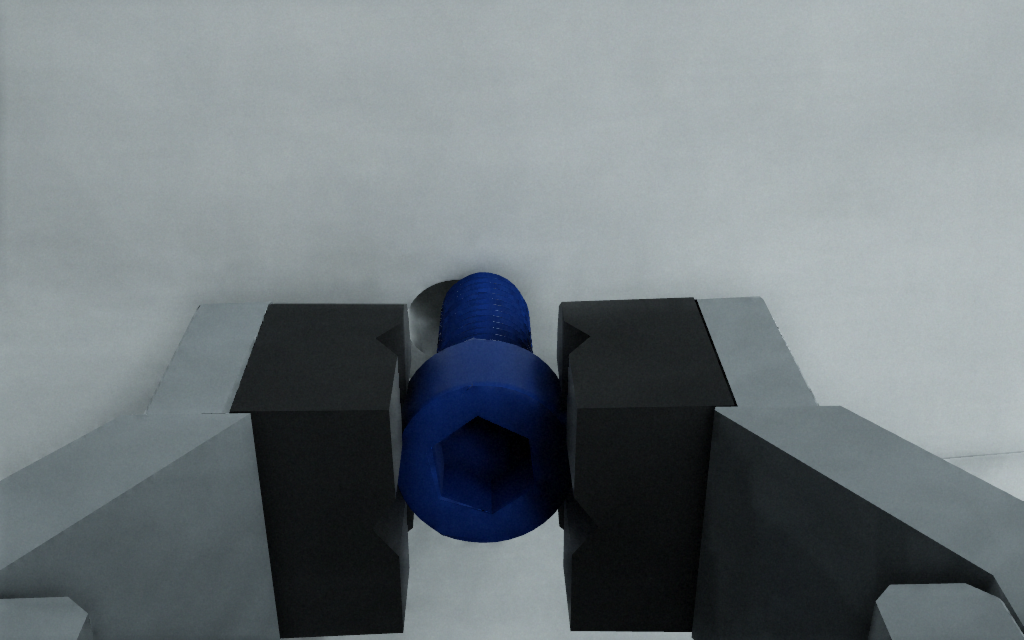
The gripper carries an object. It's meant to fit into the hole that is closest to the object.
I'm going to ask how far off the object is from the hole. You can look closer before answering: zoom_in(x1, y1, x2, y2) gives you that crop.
zoom_in(190, 100, 730, 640)
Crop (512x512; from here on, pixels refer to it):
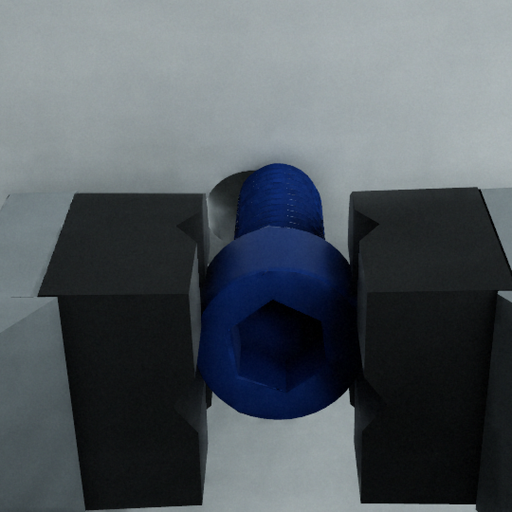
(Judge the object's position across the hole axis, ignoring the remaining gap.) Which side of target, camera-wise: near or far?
Near.
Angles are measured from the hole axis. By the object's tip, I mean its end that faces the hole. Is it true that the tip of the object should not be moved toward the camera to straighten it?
No
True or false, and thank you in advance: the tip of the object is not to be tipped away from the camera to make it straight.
True
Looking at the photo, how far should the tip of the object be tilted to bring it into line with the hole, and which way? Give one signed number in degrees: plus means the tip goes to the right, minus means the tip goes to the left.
-4°
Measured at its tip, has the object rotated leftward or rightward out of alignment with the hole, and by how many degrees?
Rightward, 4°
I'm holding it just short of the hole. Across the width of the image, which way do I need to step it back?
To the left.
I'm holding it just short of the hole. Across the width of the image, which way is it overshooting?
To the right.
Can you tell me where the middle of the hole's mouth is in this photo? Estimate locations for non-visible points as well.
(251, 210)
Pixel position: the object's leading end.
(279, 202)
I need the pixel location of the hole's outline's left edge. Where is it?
(206, 218)
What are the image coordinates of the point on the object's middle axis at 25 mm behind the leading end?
(279, 329)
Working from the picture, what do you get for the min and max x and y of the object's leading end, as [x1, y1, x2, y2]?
[237, 163, 320, 240]
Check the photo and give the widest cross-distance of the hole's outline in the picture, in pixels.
91 px
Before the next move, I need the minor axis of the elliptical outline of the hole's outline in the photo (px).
74 px
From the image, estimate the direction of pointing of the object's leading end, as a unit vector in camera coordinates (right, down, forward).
[-0.02, -0.38, 0.93]
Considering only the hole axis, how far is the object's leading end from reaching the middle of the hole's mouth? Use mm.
1.4 mm
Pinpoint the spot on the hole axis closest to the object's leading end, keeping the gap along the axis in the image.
(252, 218)
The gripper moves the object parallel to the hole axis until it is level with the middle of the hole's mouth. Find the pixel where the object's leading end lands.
(277, 194)
